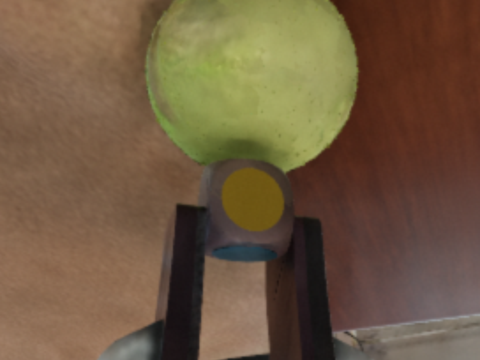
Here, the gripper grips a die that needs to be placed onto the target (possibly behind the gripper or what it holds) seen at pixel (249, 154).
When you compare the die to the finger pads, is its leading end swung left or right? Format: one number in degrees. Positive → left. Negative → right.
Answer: 1
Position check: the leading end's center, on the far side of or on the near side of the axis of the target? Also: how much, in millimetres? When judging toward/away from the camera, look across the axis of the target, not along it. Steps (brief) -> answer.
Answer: Leading end at [242, 171], target at [249, 154]
Gap along the axis ≈ 7.5 mm
Pushed straight on, it lands at [242, 148]
Its miss has a component of 6.6 px to the near side
Scale that way ≈ 2.4 px/mm
Offset = 6.6 / 2.4 = 2.8 mm
=> Near side, 2.8 mm
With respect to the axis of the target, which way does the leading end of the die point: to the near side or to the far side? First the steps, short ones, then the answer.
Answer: Leading end at [242, 171]
10 mm back along its center line: [241, 212]
If it were straight, that would be at [241, 207]
The difference has a component of 6.0 px to the far side
At about 2.35 px/mm, that's 6.0 / 2.35 = 2.6 mm
Its rear end leans asin(2.6 / 10) = 15° that way, so its leading end points to the near side
=> Near side
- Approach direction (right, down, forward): [0.02, -0.65, 0.76]
